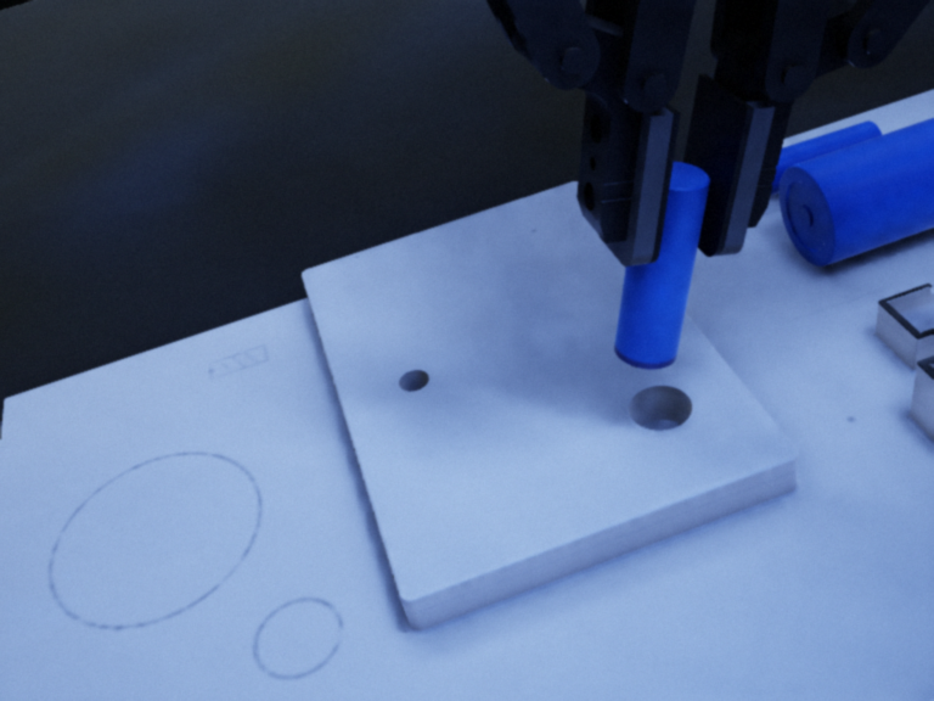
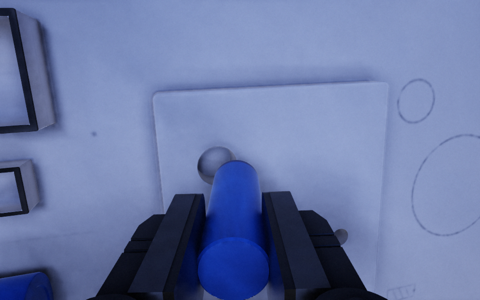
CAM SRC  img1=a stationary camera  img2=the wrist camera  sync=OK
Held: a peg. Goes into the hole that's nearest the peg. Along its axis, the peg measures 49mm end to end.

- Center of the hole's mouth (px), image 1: [660, 407]
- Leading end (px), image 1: [645, 352]
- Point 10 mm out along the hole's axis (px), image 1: [658, 380]
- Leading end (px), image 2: [236, 180]
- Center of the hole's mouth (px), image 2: [217, 166]
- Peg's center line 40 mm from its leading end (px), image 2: [234, 245]
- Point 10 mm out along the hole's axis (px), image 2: [222, 172]
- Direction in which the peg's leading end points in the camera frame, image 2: [0.00, -0.29, 0.96]
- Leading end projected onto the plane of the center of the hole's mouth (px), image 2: [224, 165]
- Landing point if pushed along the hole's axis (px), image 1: [650, 411]

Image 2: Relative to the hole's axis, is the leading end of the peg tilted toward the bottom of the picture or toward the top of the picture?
Up

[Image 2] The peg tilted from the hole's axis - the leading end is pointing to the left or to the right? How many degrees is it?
Right, 14 degrees

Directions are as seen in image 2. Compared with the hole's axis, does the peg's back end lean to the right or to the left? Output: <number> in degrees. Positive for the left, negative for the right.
14

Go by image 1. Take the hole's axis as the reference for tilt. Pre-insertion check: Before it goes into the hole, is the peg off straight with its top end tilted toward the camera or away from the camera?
Its top end is tilted 9° away from the camera.

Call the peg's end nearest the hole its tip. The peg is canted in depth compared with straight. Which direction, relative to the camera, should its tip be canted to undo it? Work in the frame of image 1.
Away from the camera

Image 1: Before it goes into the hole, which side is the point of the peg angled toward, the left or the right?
It's angled toward the left.

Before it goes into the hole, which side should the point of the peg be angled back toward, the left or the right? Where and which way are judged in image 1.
It should be angled back toward the right.
